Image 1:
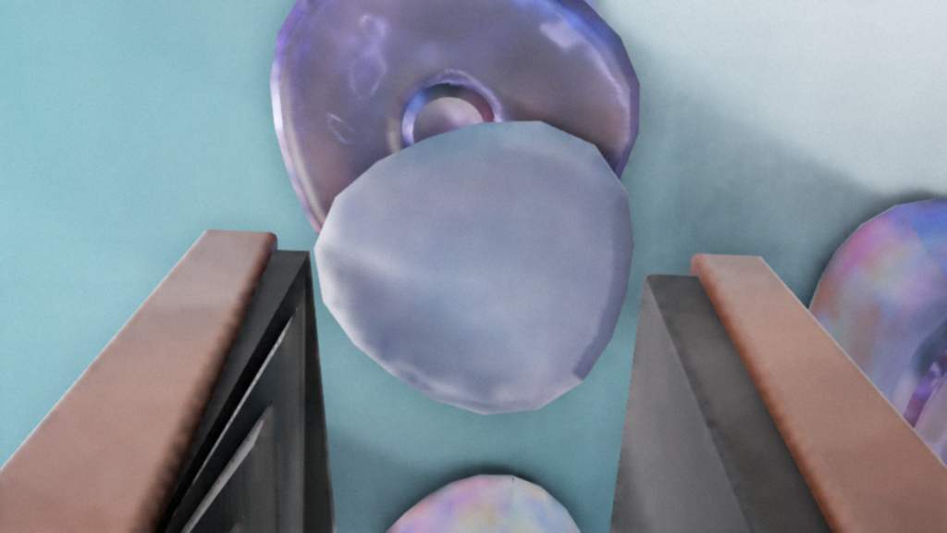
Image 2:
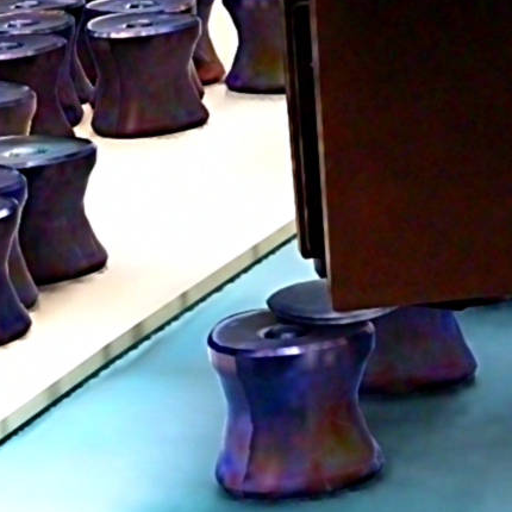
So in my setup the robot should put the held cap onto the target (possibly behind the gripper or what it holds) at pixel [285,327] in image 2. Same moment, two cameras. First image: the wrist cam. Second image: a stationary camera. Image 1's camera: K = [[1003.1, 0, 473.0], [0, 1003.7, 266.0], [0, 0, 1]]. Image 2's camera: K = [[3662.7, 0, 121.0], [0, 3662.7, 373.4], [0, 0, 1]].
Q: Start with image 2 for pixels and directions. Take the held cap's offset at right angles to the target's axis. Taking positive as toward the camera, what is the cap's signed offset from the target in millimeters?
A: -4 mm

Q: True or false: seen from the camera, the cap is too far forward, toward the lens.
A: False

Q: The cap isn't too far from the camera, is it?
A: Yes, it is.

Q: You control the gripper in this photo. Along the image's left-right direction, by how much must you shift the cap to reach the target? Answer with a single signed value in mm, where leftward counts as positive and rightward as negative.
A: +8 mm

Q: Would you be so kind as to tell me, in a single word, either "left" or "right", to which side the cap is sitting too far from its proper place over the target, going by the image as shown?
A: right

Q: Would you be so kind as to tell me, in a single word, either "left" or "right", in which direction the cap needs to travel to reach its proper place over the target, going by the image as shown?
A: left

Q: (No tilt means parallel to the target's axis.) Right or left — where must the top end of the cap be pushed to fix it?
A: It must be pushed to the right.

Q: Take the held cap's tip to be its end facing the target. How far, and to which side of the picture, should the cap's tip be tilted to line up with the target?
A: 2° to the left
